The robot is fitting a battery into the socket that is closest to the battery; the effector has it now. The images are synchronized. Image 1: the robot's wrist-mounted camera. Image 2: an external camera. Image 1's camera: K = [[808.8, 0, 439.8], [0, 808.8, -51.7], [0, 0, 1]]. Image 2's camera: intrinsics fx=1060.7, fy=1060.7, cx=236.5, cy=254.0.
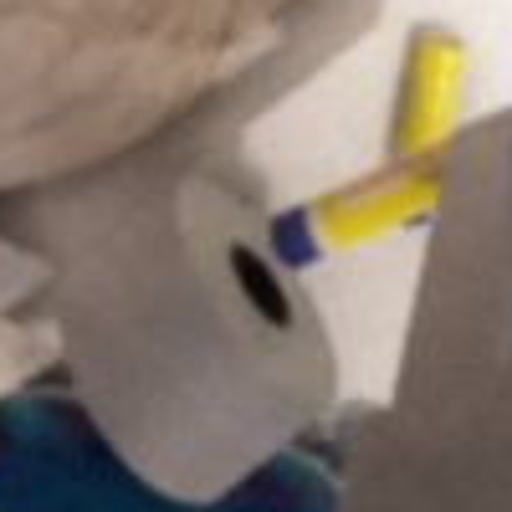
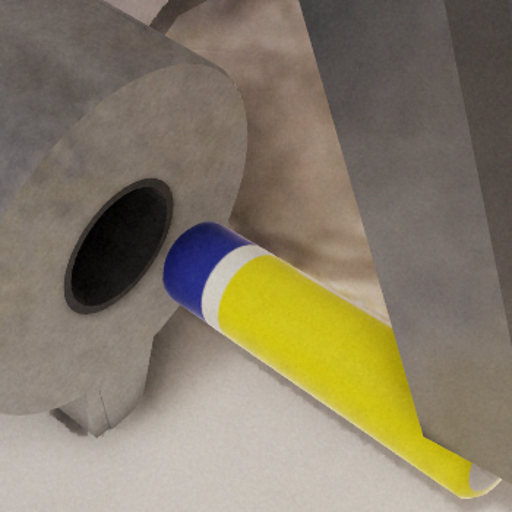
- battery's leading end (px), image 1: (277, 246)
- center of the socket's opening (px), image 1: (261, 284)
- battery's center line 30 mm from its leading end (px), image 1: (424, 178)
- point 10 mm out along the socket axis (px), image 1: (305, 249)
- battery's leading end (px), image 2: (186, 255)
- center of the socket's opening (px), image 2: (120, 247)
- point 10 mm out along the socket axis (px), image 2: (185, 292)
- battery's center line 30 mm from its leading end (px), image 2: (380, 378)
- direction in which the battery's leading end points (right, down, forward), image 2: [-0.66, -0.40, 0.63]
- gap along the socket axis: 6.7 mm
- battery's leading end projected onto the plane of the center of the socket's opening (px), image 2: (144, 226)
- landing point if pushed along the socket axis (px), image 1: (247, 269)

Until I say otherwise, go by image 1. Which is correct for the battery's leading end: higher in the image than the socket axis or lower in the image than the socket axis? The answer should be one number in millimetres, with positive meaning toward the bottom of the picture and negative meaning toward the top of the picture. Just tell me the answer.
-3.6

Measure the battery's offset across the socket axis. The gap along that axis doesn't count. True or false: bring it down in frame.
True

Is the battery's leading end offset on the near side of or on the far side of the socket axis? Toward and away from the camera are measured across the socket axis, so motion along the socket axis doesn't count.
near side

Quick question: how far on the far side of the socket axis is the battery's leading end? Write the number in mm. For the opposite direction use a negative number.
-1.8

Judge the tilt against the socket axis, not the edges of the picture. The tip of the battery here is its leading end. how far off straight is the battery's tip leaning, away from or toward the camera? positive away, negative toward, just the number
+10°

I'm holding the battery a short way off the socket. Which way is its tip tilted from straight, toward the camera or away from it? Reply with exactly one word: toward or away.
away
